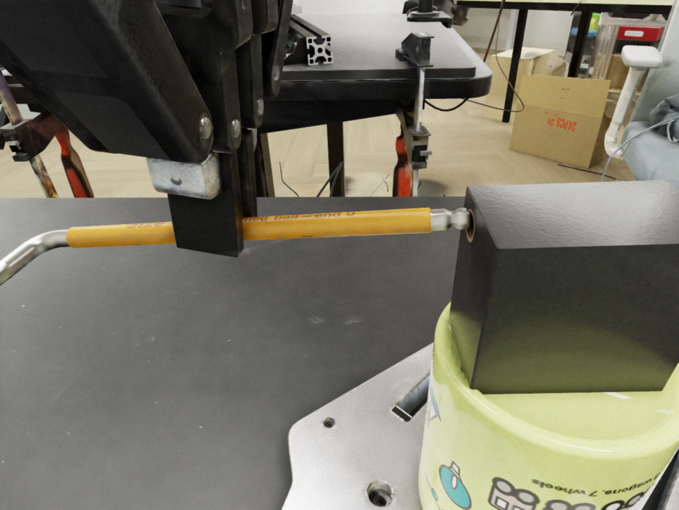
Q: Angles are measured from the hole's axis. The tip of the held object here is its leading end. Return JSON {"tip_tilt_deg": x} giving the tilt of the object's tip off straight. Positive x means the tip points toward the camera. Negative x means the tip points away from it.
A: {"tip_tilt_deg": 11}
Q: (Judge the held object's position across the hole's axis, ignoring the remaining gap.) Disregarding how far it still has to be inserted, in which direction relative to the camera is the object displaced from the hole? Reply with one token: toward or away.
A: toward
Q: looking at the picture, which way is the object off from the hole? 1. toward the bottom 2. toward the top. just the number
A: 2
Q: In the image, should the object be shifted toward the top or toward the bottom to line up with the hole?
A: Toward the bottom
